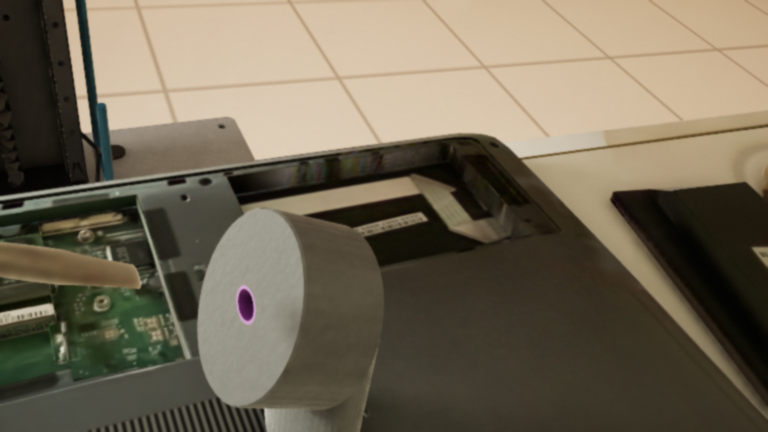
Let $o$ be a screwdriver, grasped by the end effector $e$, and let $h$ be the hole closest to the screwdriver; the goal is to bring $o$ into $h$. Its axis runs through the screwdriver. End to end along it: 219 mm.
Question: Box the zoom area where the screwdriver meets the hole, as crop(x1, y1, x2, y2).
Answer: crop(30, 142, 320, 432)
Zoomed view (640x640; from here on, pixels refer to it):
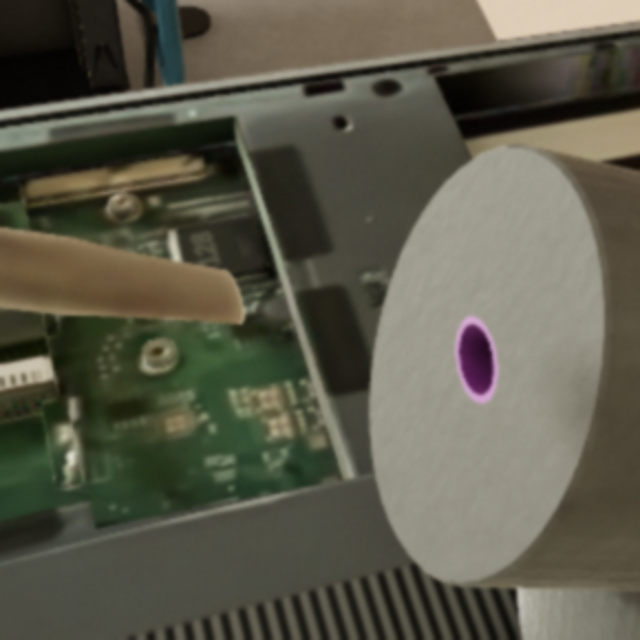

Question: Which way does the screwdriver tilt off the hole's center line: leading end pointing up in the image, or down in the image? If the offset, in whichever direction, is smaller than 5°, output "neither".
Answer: neither

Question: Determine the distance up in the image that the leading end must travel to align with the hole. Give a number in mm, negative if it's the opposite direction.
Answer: -3.1

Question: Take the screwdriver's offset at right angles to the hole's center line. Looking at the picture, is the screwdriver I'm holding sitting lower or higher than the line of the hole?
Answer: higher

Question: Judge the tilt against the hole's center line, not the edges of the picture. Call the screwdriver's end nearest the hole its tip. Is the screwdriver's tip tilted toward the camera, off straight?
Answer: No.

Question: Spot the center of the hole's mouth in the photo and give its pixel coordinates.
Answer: [476, 359]

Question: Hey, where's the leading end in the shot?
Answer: [235, 297]

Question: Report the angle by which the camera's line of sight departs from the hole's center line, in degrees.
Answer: 59.0°

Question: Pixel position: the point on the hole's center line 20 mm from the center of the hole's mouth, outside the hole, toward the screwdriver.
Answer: [307, 338]

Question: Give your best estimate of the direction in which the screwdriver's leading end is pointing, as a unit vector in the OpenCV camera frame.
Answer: [0.68, 0.17, 0.71]

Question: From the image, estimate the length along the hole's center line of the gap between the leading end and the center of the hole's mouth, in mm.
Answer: 27.7 mm

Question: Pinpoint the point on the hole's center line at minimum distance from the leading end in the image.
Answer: [235, 328]

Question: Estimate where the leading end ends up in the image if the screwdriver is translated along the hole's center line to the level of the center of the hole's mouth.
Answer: [474, 330]

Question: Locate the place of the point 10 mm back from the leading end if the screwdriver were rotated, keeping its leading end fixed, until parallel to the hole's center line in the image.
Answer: [135, 283]
